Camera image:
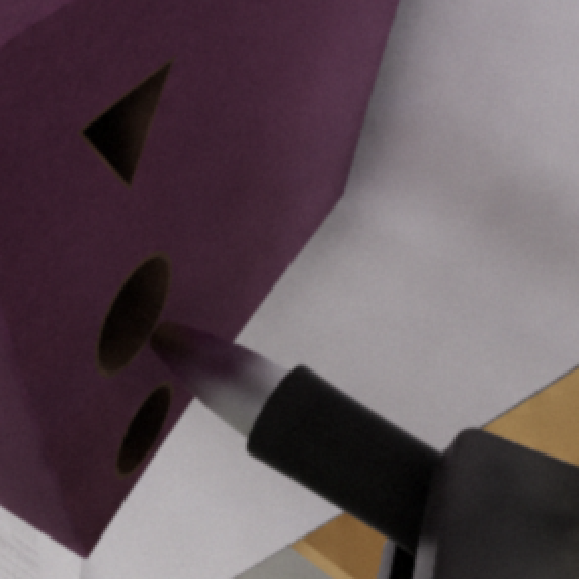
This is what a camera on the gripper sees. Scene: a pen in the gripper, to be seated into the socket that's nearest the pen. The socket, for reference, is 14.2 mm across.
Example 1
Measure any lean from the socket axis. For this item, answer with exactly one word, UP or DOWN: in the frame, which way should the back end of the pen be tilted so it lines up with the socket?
UP
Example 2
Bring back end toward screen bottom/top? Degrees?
Toward screen top, 5°
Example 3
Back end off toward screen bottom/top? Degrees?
Toward screen bottom, 5°
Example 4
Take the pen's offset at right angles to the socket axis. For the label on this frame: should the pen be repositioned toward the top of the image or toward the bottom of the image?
Top
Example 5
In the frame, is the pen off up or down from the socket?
down
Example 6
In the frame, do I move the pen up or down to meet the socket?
up
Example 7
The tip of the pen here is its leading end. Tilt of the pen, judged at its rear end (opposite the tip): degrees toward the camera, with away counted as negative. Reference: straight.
3°
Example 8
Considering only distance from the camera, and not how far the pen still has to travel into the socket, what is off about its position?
It is too far from the camera
